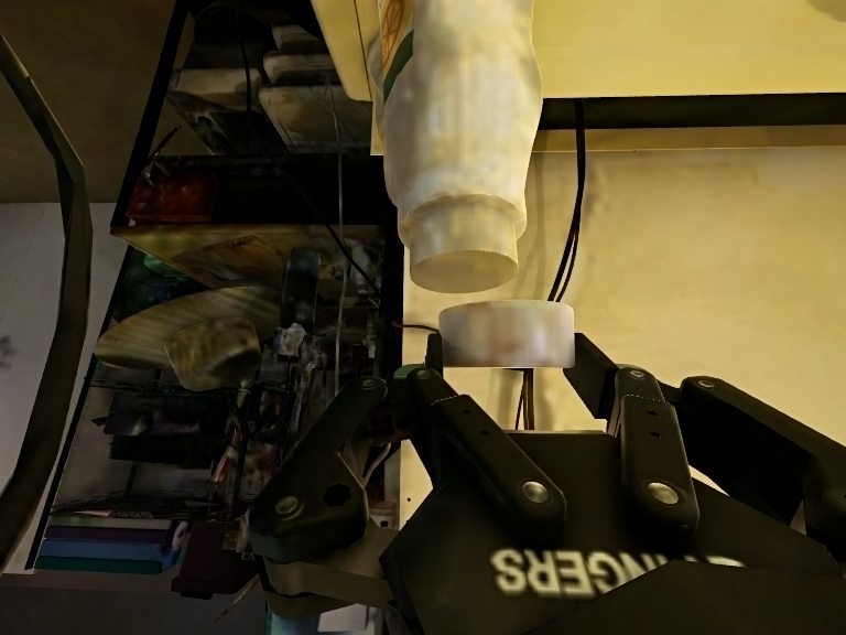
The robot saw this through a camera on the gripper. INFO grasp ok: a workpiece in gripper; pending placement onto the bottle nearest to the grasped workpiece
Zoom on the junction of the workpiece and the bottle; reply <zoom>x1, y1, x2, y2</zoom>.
<zoom>340, 150, 640, 450</zoom>
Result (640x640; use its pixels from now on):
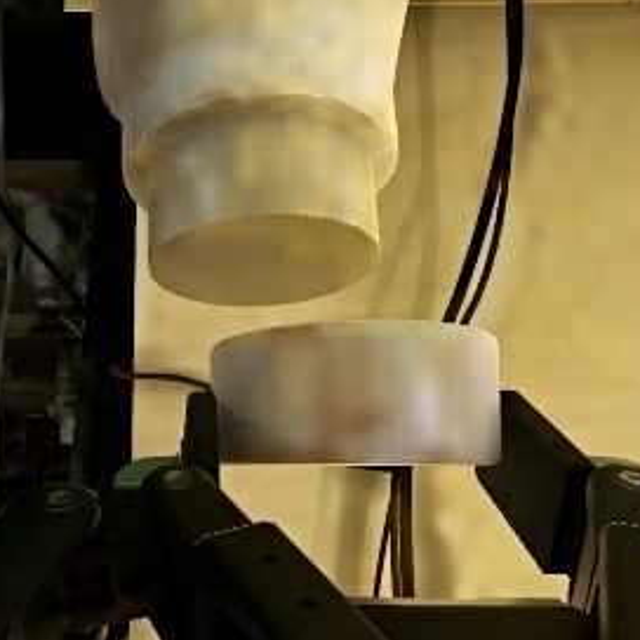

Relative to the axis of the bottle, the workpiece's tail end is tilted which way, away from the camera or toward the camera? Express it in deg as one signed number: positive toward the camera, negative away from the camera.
-7.1

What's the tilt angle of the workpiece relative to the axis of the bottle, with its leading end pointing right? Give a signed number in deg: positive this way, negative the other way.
2.4

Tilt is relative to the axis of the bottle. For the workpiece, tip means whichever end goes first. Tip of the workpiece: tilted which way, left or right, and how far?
2.4° to the right

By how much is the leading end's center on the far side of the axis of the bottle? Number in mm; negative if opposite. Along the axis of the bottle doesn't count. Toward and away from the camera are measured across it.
-3.1

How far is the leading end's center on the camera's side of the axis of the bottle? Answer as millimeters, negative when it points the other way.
3.1

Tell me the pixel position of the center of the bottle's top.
(262, 267)

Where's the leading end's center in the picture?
(347, 345)

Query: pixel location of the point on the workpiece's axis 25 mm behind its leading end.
(350, 457)

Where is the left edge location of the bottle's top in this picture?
(149, 277)

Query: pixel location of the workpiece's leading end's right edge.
(493, 341)

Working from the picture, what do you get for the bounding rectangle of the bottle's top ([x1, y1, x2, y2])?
[148, 214, 378, 307]

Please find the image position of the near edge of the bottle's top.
(252, 215)

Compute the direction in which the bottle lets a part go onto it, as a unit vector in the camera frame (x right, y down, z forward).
[-0.01, -0.96, 0.28]

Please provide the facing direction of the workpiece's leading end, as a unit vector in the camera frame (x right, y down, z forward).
[0.00, -0.99, 0.15]

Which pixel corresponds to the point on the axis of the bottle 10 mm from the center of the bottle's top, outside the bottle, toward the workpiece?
(264, 306)

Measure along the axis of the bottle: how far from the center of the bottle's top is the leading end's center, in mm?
21.9 mm

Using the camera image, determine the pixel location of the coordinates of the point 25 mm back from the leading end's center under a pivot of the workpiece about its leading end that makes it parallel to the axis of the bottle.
(356, 456)

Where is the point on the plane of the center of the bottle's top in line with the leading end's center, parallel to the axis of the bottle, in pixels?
(339, 255)

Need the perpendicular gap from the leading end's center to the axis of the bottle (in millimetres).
18.5 mm
